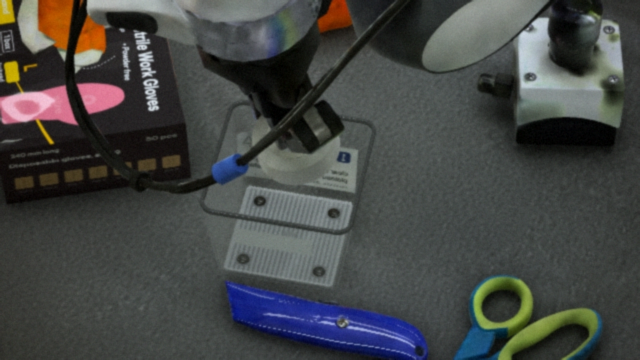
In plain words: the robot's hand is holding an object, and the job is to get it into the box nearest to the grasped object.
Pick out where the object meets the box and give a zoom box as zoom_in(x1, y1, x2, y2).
zoom_in(70, 20, 410, 360)
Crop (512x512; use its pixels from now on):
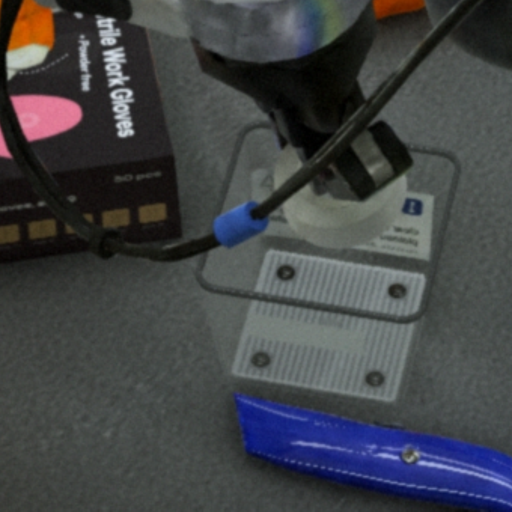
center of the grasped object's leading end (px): [344, 194]
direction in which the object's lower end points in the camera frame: [0.18, 0.48, 0.86]
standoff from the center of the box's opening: 8 mm
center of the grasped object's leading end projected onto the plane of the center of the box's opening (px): [344, 207]
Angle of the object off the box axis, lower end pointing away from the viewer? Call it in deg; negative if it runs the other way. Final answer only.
11
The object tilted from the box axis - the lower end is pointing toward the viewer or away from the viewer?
away
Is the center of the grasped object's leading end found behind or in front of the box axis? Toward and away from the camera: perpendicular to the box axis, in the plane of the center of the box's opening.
behind
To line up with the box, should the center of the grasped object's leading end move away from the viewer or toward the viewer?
toward
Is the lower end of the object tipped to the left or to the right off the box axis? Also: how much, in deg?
11° right
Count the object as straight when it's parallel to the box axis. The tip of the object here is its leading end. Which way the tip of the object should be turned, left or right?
It should be turned to the left.
